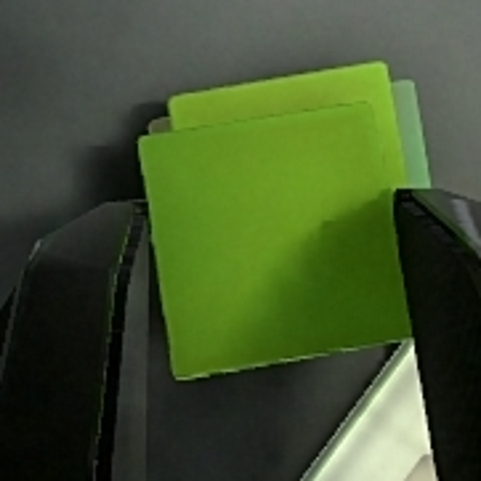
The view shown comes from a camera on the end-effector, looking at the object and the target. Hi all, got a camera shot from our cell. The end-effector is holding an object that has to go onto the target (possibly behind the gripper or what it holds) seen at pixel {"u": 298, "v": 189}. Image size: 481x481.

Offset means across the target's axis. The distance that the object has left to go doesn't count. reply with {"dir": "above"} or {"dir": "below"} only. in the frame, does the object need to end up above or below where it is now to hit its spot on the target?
{"dir": "above"}
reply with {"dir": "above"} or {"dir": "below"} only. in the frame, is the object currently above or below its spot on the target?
{"dir": "below"}
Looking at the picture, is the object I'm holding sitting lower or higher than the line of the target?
lower
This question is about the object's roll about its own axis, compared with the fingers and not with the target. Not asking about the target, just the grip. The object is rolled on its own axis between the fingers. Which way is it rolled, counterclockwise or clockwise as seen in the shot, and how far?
Counterclockwise, 9°
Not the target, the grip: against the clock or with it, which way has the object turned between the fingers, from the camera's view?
against
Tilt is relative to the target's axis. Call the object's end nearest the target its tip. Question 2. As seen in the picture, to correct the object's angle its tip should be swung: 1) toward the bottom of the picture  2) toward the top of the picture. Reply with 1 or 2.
2
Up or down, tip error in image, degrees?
Down 16°
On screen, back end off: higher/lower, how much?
Higher, 16°
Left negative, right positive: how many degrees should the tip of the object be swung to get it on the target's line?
-6°
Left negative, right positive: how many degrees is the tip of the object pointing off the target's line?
6°
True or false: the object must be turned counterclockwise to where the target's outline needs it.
True
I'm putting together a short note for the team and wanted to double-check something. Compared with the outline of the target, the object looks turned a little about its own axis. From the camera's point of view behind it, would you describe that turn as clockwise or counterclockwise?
Clockwise
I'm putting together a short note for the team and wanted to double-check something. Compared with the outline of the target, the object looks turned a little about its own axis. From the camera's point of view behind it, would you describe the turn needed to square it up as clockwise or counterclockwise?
Counterclockwise
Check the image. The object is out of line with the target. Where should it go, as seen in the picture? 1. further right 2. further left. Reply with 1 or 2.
1
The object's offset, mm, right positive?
-4.1 mm
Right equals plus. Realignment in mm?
4.1 mm
